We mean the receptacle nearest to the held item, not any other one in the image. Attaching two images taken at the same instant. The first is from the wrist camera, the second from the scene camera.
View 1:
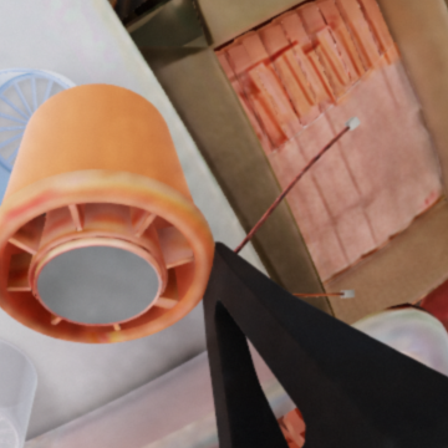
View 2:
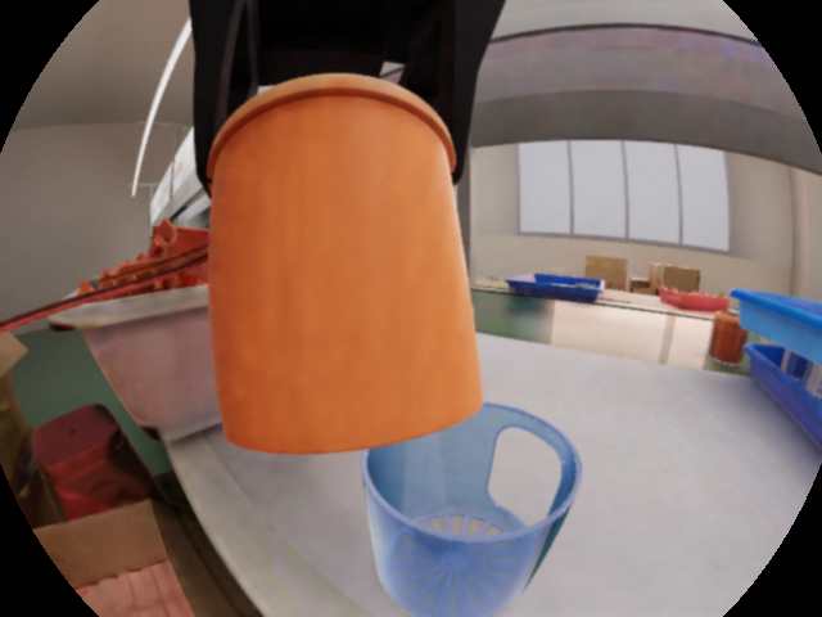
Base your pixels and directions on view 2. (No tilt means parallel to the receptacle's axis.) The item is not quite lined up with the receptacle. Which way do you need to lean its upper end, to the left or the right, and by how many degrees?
To the right, 9.5°
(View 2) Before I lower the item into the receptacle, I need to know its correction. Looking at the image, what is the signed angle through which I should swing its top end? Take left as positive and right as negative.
-9.5°
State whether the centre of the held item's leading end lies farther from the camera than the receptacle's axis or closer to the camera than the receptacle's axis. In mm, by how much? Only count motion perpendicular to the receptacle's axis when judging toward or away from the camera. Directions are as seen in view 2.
Closer, 12.0 mm
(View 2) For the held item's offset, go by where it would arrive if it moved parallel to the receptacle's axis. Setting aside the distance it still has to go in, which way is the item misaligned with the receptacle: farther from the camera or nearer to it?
Nearer
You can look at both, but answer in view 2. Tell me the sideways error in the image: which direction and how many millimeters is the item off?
Left, 26.2 mm
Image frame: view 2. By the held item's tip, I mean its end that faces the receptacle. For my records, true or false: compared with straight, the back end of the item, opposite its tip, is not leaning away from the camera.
False
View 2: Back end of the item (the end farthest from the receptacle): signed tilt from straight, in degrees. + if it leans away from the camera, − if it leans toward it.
21.4°
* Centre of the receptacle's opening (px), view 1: (19,143)
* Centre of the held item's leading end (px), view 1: (97,150)
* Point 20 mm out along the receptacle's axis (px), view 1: (9,153)
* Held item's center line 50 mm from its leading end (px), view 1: (97,261)
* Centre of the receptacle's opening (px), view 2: (473,452)
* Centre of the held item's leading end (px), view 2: (354,419)
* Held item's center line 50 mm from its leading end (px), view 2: (331,189)
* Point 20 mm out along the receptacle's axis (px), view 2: (481,382)
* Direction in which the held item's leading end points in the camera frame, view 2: [0.14, 0.97, -0.18]
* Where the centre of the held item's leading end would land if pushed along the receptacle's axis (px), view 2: (360,481)
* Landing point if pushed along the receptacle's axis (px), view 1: (97,142)
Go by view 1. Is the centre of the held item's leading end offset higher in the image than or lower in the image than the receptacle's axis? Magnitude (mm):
Higher, 0.4 mm
